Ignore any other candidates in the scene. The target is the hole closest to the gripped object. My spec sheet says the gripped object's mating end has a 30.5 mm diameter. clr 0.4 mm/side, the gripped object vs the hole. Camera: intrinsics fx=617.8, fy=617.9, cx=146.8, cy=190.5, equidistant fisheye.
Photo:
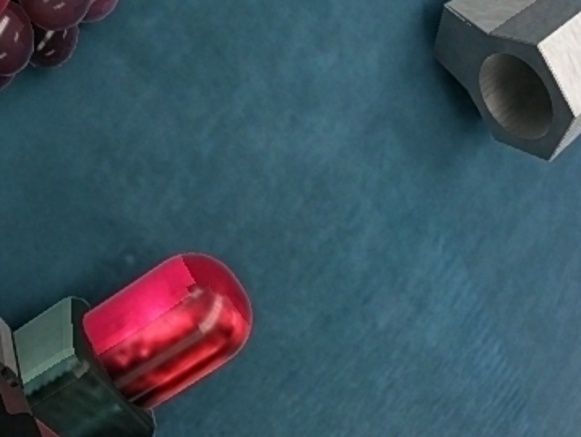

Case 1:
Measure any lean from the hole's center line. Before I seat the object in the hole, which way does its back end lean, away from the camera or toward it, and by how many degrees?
Away from the camera, by 12 degrees.

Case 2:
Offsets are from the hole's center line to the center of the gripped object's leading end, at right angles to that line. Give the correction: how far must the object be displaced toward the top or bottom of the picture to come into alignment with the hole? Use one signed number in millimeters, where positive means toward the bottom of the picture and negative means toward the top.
+3.2 mm

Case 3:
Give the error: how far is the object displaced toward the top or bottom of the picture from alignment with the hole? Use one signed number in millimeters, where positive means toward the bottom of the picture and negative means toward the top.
-3.2 mm

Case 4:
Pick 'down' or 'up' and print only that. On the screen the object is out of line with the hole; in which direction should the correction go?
down

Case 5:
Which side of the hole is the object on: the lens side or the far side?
the lens side

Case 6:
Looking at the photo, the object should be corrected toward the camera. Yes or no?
No
